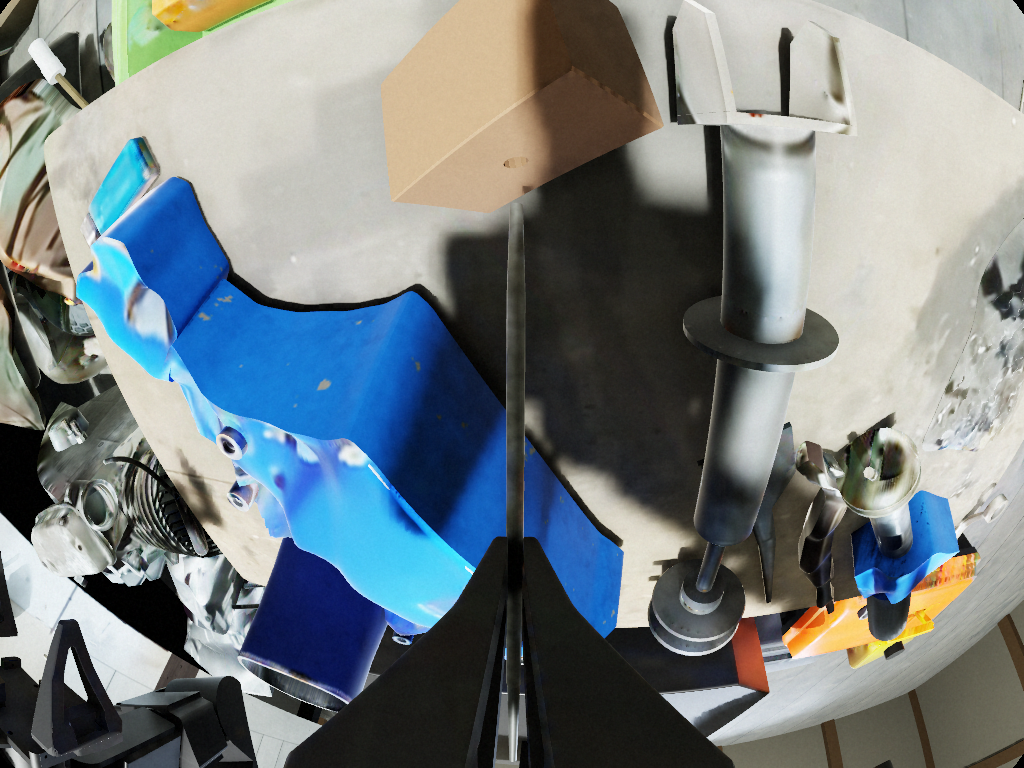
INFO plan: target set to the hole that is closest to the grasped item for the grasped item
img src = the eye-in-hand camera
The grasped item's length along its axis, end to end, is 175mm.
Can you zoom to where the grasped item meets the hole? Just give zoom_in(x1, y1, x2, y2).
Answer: zoom_in(430, 110, 680, 360)
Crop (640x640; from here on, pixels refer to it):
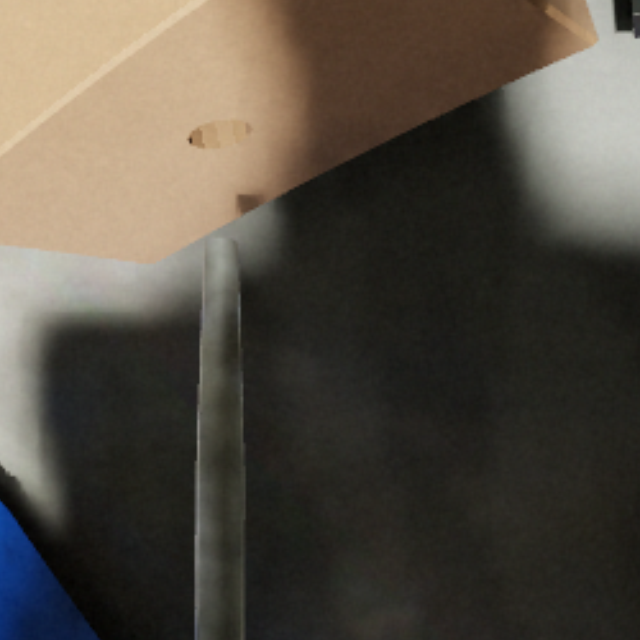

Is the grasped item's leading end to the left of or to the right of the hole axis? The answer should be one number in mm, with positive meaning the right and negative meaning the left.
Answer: -1.8

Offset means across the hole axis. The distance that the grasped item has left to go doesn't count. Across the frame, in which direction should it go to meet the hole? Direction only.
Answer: right

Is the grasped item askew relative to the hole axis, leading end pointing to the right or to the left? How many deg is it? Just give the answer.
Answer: Right, 10°

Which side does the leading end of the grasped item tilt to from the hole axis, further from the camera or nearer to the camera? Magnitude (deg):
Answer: Nearer, 4°

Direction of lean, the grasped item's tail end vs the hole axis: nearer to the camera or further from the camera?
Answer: Further

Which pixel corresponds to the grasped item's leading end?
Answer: [221, 242]

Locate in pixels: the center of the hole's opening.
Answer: [219, 134]

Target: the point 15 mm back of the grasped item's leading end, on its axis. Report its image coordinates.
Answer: [220, 403]

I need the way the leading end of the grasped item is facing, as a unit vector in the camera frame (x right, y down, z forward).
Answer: [0.00, -0.99, -0.11]

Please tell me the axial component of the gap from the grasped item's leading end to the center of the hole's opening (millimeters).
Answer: 11.2 mm

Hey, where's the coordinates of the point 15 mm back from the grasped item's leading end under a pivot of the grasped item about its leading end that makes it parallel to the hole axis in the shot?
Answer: [250, 398]

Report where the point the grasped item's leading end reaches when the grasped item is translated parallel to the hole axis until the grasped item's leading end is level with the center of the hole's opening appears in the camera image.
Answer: [199, 135]

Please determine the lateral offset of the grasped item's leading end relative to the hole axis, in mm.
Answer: 1.9 mm
